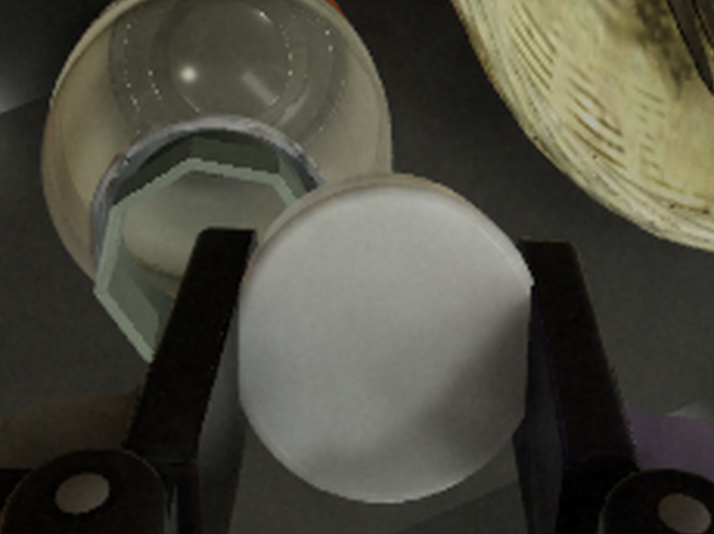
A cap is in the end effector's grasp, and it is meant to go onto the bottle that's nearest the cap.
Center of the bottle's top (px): (211, 269)
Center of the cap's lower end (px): (381, 314)
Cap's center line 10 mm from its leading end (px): (387, 334)
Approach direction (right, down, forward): [-0.13, -0.19, 0.97]
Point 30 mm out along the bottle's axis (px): (195, 395)

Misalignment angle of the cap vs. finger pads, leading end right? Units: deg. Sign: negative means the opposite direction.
-3

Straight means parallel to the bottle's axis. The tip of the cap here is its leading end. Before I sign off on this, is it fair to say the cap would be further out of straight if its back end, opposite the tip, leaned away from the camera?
No

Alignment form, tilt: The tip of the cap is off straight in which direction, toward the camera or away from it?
The tip is off straight by 13° away from the camera.

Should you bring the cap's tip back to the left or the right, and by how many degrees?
The left, 2°

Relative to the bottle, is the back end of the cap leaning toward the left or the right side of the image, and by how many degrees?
Toward the left side, 2 degrees

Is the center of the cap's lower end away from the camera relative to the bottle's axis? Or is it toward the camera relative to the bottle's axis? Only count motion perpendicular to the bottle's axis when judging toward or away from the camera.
Away

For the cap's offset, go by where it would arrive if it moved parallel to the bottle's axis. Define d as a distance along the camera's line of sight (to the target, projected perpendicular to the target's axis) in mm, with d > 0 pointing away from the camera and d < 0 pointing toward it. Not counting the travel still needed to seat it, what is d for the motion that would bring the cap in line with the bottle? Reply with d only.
-5.1
